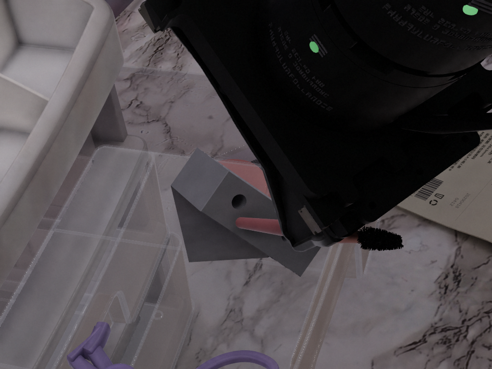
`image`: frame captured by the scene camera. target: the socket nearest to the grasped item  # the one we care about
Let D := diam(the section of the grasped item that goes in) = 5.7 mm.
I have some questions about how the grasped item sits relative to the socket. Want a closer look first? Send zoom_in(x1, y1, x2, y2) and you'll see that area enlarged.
zoom_in(200, 170, 300, 270)
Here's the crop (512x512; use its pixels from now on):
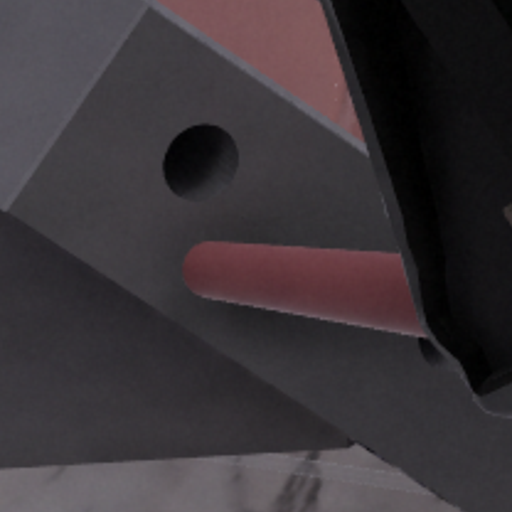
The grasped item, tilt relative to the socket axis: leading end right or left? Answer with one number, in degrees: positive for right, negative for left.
-7
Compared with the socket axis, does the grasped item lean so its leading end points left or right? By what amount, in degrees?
Left, 7°
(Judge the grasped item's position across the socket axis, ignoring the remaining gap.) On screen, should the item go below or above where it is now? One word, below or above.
above
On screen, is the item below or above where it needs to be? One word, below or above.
below
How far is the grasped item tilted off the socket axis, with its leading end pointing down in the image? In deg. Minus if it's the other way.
14
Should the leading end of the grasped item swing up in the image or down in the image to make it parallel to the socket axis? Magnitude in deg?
Up, 14°
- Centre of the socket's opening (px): (200, 162)
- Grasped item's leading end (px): (203, 268)
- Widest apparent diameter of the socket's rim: 81 px
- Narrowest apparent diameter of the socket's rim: 71 px
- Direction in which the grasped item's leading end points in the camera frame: [-0.46, -0.03, 0.89]
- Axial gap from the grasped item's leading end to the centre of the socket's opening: 3 mm
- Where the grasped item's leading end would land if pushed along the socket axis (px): (190, 258)
